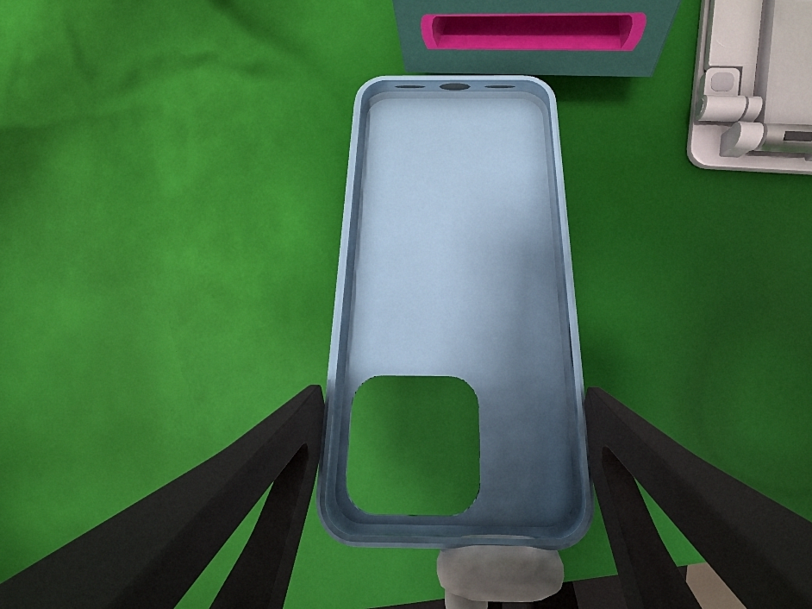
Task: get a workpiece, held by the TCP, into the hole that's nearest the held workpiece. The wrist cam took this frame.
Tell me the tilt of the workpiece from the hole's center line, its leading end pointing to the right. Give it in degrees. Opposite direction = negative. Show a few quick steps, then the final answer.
Leading end at (454, 83)
50 mm back along its center line: (454, 200)
If it were straight, that would be at (428, 178)
The difference has a component of 28.7 px to the right
At about 3.03 px/mm, that's 28.7 / 3.03 = 9.5 mm
Its tail end leans asin(9.5 / 50) = 11° that way, so its leading end points to the left
So: -11

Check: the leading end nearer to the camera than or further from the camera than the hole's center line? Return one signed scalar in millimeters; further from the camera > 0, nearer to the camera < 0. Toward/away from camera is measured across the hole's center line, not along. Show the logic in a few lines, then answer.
Leading end at (454, 83), hole at (527, 32)
Gap along the axis ≈ 24.0 mm
Pushed straight in, it lands at (464, 47)
Its miss has a component of 27.2 px further from the camera
Scale that way ≈ 2.61 px/mm
Offset = 27.2 / 2.61 = 10.4 mm
So: 10.4

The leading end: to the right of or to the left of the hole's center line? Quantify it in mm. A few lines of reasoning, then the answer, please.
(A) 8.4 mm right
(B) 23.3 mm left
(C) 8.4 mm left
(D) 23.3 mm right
Leading end at (454, 83), hole at (527, 32)
Gap along the axis ≈ 24.0 mm
Pushed straight in, it lands at (464, 47)
Its miss has a component of 58.4 px to the left
Scale that way ≈ 2.51 px/mm
Offset = 58.4 / 2.51 = 23.3 mm
So: B

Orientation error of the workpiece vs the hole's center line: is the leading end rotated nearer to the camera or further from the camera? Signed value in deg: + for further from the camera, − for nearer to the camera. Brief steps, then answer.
Leading end at (454, 83)
50 mm back along its center line: (454, 200)
If it were straight, that would be at (428, 178)
The difference has a component of 19.9 px further from the camera
At about 2.08 px/mm, that's 19.9 / 2.08 = 9.6 mm
Its tail end leans asin(9.6 / 50) = 11° that way, so its leading end points nearer to the camera
So: -11

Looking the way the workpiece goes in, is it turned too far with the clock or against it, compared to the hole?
With it

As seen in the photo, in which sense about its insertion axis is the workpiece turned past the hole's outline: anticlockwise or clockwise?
clockwise
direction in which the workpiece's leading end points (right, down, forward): [0.01, -0.95, 0.30]
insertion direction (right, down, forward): [0.18, -0.85, 0.49]
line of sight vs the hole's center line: 27°
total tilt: 16°
